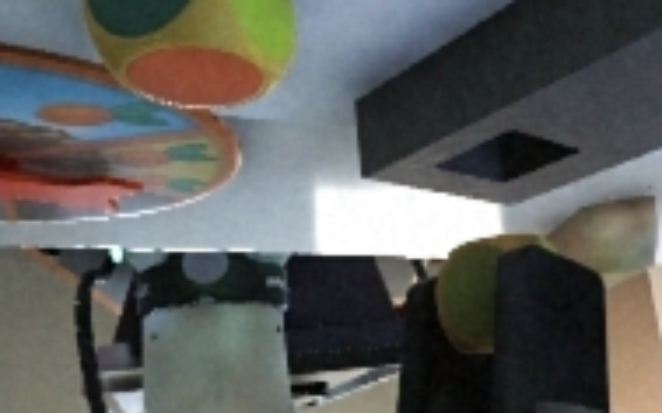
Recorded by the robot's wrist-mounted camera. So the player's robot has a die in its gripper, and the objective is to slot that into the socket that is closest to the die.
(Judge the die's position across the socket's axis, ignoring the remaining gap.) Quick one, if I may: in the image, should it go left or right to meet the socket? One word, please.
right
